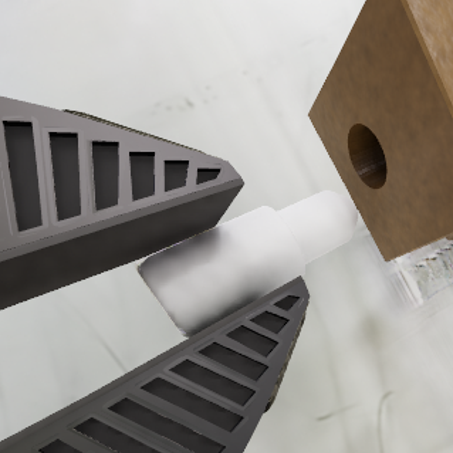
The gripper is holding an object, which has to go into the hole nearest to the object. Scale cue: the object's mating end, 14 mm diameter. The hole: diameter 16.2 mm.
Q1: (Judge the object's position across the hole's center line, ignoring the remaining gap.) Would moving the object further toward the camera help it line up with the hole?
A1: Yes
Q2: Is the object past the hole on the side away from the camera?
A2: Yes
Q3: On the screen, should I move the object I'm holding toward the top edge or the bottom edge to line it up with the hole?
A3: top
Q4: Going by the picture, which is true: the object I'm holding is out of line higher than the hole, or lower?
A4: lower
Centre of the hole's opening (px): (366, 157)
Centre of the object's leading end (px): (351, 209)
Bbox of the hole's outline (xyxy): [347, 123, 387, 189]
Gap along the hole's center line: 8 mm
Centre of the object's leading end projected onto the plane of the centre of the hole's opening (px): (375, 197)
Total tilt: 1.1 degrees
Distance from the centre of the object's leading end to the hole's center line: 11 mm
